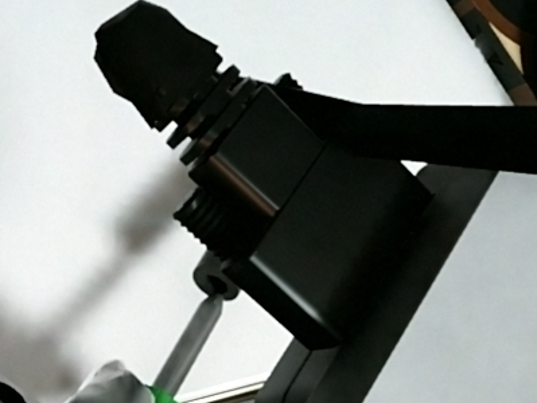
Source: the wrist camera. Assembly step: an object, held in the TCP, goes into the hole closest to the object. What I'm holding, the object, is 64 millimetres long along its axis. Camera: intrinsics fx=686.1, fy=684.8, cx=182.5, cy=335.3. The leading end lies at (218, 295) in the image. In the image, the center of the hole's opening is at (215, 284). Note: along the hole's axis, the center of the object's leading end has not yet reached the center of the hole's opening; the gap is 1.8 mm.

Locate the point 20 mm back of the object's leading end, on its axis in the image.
(188, 347)

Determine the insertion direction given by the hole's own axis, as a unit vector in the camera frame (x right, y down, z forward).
[0.44, -0.77, 0.46]

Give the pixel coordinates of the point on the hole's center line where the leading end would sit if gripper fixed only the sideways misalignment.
(212, 289)

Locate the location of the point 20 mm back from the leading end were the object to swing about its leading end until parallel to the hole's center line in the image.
(188, 347)

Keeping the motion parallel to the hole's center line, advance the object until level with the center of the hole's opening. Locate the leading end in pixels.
(220, 291)

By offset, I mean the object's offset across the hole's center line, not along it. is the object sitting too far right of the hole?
yes

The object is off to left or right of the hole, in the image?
Right

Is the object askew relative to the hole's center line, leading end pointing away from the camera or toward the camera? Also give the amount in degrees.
0°

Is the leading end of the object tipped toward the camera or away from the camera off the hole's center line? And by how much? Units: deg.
0°

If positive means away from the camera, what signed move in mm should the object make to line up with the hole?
-1.8 mm

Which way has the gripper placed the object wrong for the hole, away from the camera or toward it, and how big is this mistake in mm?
Away from the camera, 1.8 mm.

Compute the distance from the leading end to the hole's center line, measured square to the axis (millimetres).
3.1
